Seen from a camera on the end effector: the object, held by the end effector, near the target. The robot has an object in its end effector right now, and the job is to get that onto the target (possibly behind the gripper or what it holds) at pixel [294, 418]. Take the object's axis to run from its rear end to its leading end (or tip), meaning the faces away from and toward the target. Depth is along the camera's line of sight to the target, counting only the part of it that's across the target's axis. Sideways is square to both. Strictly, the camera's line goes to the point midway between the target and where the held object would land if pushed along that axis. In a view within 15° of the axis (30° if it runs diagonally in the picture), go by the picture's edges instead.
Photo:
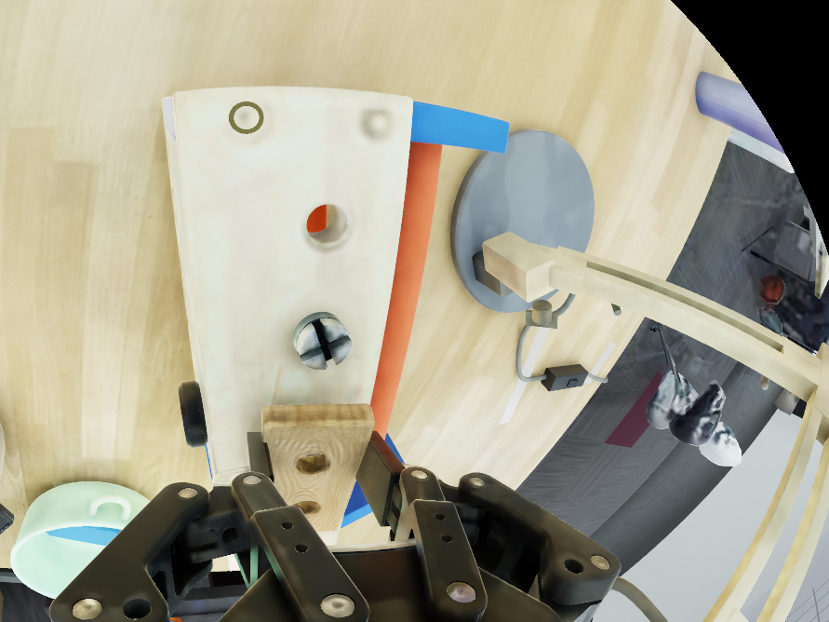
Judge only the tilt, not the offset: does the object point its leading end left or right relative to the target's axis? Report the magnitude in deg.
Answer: 12° right

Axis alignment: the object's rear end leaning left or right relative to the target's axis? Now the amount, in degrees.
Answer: 12° left

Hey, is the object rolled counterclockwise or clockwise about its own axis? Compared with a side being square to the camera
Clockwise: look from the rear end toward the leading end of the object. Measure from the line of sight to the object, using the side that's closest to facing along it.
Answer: clockwise

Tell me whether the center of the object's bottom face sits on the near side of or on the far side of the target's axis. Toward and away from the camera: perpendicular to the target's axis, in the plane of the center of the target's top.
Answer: far side

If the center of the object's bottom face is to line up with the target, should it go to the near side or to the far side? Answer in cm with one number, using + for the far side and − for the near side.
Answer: -2.36

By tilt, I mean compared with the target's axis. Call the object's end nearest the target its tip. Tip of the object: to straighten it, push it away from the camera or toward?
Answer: Away

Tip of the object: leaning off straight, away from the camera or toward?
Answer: Toward

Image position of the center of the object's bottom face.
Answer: [306, 471]

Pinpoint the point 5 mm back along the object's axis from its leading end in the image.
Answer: [307, 481]

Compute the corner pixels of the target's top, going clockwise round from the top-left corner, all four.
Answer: [171, 90], [415, 96], [334, 550], [228, 572]

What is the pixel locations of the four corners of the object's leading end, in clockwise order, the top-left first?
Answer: [261, 404], [371, 401], [336, 516], [260, 519]

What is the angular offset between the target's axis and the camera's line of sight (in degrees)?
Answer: 46

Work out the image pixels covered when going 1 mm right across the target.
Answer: 2.4

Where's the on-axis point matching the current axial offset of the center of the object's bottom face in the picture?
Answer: [300, 435]

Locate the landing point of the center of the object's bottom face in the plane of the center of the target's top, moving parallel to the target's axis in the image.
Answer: [300, 454]
